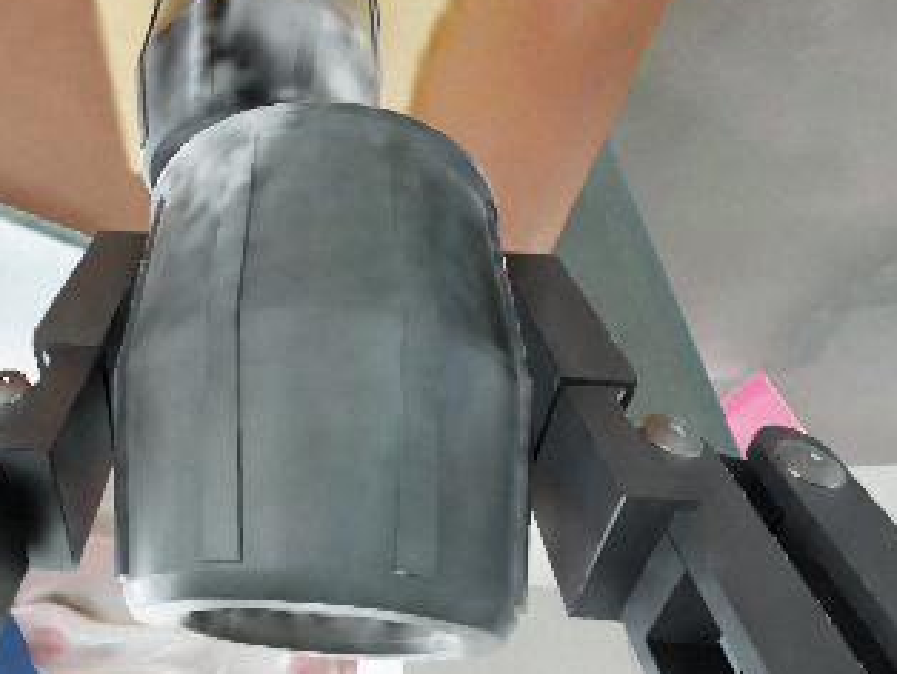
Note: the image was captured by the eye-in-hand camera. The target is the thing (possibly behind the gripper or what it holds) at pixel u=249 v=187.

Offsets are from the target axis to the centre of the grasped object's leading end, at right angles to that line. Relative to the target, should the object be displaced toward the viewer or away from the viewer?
Away from the viewer
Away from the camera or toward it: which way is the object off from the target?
toward
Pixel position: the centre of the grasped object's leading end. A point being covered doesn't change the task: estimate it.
(319, 229)
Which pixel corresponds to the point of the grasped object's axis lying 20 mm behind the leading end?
(317, 362)
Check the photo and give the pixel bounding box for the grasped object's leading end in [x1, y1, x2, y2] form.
[154, 98, 495, 316]
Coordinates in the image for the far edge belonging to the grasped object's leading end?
(308, 316)
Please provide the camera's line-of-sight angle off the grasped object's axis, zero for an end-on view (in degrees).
51
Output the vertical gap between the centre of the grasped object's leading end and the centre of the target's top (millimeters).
11
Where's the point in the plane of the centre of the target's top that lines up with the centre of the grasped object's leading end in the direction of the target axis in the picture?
(319, 172)
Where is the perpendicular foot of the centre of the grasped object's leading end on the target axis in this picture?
(243, 243)
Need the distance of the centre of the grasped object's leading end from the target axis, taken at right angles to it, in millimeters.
12
